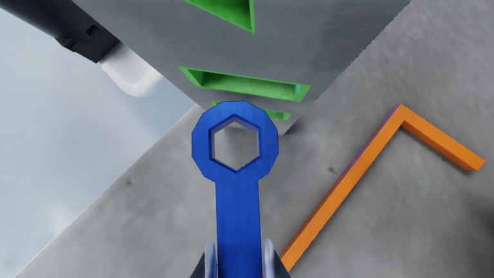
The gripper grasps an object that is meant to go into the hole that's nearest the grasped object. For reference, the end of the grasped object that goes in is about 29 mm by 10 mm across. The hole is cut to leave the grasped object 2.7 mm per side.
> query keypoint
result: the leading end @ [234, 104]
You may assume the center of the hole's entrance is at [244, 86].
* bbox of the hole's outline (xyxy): [186, 68, 301, 100]
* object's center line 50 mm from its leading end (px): [239, 248]
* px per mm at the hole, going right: 3.0
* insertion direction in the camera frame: [0.18, -0.98, 0.07]
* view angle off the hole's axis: 71 degrees
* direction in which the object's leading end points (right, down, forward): [-0.05, -0.99, 0.10]
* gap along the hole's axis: 5.1 mm
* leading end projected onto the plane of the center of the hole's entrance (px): [236, 91]
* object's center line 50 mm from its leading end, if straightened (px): [208, 244]
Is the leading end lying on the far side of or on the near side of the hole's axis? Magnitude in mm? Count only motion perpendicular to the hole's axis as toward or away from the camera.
far side, 7.5 mm
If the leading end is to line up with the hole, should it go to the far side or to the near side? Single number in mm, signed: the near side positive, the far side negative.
7.5
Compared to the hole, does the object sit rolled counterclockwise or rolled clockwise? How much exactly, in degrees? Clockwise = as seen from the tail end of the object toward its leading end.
clockwise, 6 degrees
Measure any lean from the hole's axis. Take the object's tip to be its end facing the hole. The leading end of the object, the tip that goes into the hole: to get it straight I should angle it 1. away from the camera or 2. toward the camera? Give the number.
2
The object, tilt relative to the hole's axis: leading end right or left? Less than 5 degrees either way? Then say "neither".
left
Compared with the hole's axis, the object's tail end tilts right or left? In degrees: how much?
right, 13 degrees
